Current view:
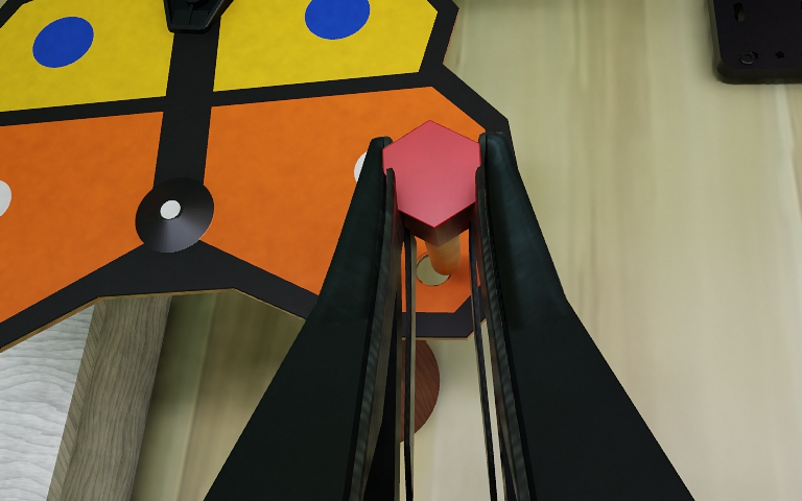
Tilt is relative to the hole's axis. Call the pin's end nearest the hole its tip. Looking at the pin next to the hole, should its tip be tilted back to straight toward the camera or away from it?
Its tip should be tilted back toward the camera.
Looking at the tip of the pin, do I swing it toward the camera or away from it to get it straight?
Toward
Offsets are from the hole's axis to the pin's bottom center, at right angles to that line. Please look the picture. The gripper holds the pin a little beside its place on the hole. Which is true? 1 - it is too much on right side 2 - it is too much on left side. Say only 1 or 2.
1
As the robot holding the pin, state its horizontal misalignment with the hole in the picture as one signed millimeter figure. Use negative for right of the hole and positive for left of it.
-3.8 mm
